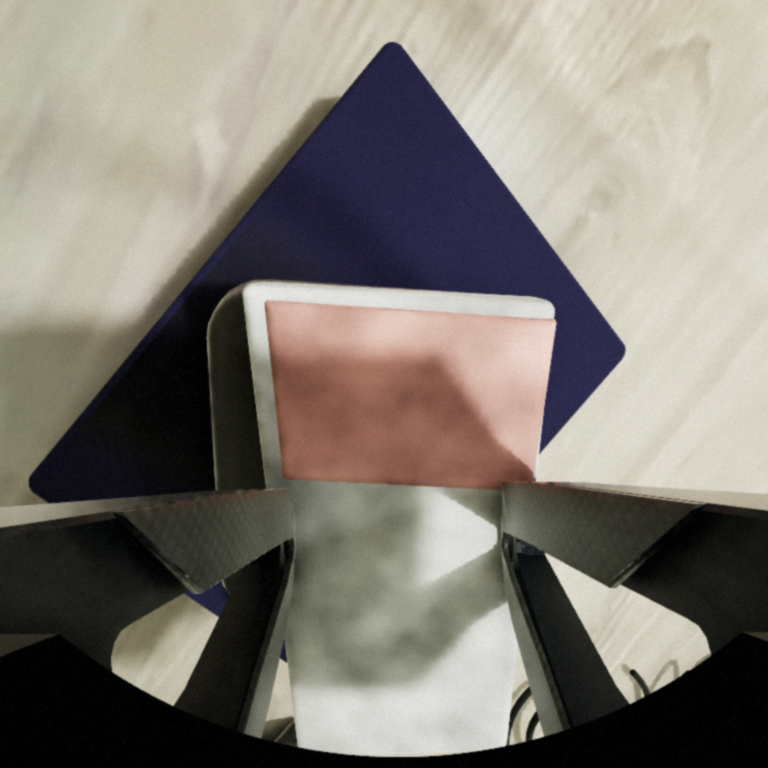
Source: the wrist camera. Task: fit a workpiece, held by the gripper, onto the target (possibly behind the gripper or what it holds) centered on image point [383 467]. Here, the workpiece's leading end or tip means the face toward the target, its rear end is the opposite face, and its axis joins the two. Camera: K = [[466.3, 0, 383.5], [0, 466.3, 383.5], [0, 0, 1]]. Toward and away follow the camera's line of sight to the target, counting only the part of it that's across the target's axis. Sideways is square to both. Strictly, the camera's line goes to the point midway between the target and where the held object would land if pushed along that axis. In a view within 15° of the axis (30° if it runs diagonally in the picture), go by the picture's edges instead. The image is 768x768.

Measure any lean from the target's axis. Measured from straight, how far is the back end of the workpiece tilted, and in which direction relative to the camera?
7°, toward the camera

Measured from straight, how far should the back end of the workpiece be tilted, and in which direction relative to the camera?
7°, away from the camera

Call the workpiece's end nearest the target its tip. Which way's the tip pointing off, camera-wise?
Away from the camera.

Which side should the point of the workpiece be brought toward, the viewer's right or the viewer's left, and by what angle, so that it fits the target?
The viewer's left, 12°

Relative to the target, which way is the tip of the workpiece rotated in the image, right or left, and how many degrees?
Right, 12 degrees

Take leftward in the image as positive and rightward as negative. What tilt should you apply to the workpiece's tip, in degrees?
12°

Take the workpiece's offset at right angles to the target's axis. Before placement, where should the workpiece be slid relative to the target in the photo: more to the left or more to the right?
It should be slid more to the right.

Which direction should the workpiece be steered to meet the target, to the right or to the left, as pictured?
It should be steered to the right.
